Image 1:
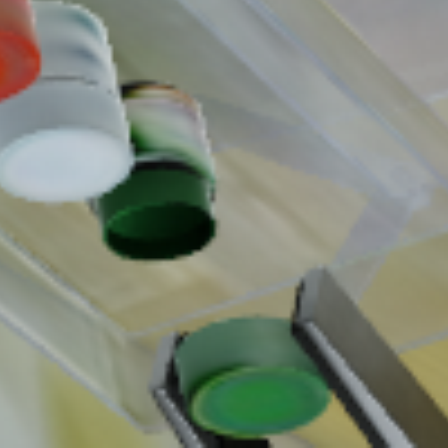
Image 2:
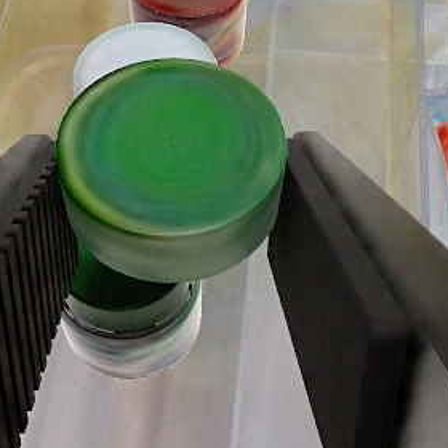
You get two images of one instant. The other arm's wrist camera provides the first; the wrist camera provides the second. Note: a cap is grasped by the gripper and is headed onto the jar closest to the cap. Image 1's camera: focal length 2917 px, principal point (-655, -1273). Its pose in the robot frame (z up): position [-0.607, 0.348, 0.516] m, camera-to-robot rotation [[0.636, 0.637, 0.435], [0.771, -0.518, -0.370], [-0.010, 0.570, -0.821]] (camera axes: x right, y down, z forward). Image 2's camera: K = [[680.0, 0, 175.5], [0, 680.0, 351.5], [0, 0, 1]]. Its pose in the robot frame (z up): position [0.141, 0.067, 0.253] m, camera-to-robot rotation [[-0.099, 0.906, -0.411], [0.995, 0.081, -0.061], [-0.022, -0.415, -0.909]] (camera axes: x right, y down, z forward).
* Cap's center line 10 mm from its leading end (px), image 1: (257, 395)
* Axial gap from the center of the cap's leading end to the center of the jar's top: 29.4 mm
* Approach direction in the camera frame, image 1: [0.01, -0.57, 0.82]
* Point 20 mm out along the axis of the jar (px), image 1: (177, 315)
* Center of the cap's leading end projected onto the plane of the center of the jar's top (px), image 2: (176, 286)
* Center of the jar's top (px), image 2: (121, 250)
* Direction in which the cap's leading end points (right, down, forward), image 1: [0.02, -0.56, 0.83]
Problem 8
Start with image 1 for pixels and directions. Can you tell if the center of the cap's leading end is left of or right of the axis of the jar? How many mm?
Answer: Right, 13.9 mm
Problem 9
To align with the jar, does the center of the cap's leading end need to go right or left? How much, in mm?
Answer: Left, 13.9 mm
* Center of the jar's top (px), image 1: (159, 232)
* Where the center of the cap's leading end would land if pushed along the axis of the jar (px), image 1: (217, 228)
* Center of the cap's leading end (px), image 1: (247, 352)
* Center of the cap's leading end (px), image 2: (172, 192)
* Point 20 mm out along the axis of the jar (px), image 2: (110, 187)
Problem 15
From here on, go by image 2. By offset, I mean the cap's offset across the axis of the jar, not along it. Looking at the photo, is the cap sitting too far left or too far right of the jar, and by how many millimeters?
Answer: Too far right, 10.2 mm
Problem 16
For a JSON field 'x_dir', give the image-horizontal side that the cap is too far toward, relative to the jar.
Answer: right
